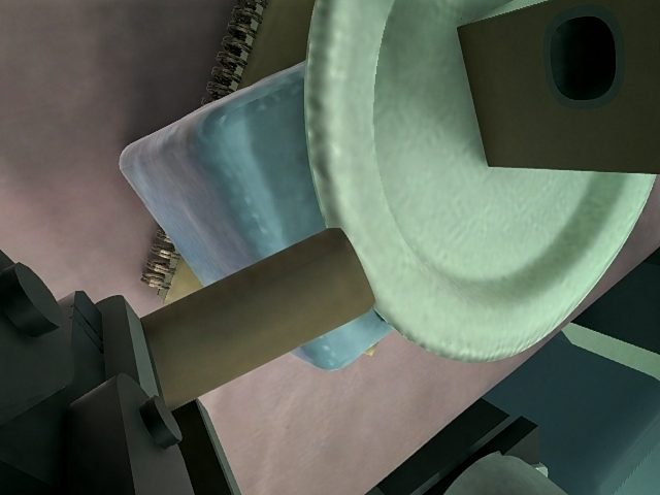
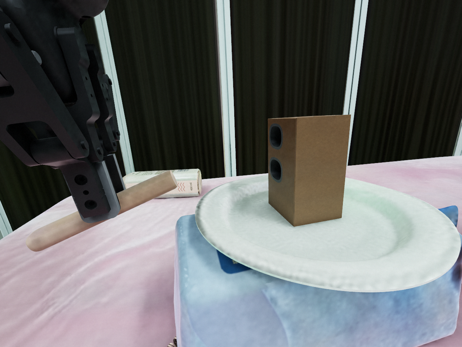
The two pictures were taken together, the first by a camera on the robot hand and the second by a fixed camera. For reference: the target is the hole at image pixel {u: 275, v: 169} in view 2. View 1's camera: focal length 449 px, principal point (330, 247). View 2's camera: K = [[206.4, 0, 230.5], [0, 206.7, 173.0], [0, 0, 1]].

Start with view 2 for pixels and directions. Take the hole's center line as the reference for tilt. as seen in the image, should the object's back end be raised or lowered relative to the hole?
it should be raised.

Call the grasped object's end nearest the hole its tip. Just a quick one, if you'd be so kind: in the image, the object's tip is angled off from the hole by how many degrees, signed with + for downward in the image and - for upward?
-18.5°

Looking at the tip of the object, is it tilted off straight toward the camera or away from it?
Toward

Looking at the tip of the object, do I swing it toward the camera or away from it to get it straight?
Away

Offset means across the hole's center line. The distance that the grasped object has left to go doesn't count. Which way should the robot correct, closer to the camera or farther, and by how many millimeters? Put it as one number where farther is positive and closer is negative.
+11.1 mm

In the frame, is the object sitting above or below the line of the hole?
Above

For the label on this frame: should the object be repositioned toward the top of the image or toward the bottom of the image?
Bottom
